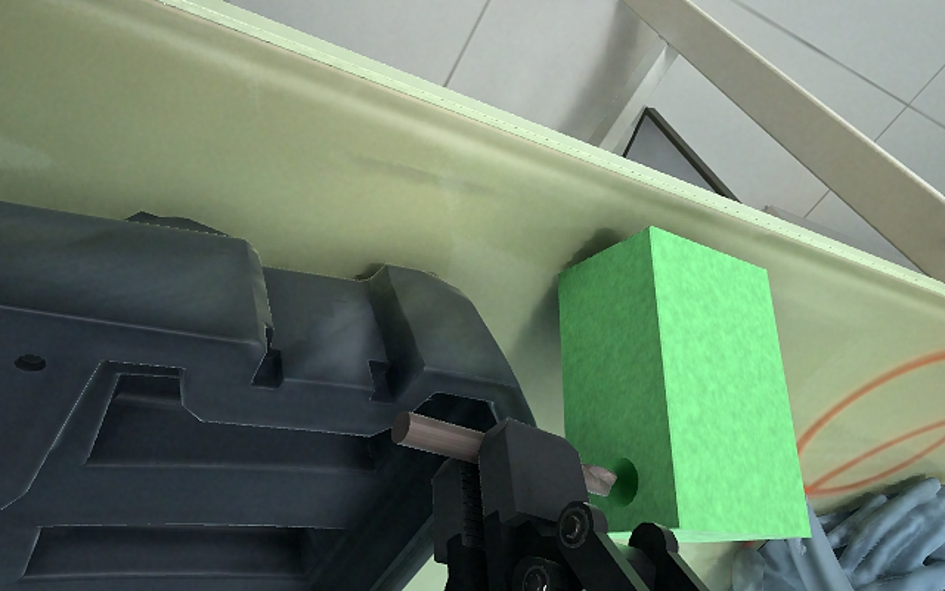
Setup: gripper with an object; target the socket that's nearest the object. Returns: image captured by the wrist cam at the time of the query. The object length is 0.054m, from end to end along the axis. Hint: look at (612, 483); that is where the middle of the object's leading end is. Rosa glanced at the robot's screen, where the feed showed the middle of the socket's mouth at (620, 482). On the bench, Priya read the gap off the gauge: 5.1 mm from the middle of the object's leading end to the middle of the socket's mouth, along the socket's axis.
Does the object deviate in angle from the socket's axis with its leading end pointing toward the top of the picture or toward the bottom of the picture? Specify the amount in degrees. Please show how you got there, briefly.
Leading end at (612, 483)
50 mm back along its center line: (418, 431)
If it were straight, that would be at (402, 461)
The difference has a component of 31.4 px toward the top of the picture
At about 5.97 px/mm, that's 31.4 / 5.97 = 5.3 mm
Its rear end leans asin(5.3 / 50) = 6° that way, so its leading end points toward the bottom of the picture
=> Down, 6°
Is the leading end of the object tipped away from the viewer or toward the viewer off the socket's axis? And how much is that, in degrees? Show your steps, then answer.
Leading end at (612, 483)
50 mm back along its center line: (418, 431)
If it were straight, that would be at (402, 461)
The difference has a component of 10.1 px toward the viewer
At about 2.77 px/mm, that's 10.1 / 2.77 = 3.6 mm
Its rear end leans asin(3.6 / 50) = 4° that way, so its leading end points away from the viewer
=> Away, 4°
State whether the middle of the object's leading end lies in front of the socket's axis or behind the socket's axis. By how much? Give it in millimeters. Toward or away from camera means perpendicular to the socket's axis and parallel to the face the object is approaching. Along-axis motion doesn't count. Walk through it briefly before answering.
Leading end at (612, 483), socket at (620, 482)
Gap along the axis ≈ 5.1 mm
Pushed straight in, it lands at (629, 485)
Its miss has a component of 9.4 px toward the viewer
Scale that way ≈ 3.4 px/mm
Offset = 9.4 / 3.4 = 2.8 mm
=> In front, 2.8 mm
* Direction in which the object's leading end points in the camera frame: [0.77, 0.33, 0.55]
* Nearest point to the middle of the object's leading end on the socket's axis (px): (603, 480)
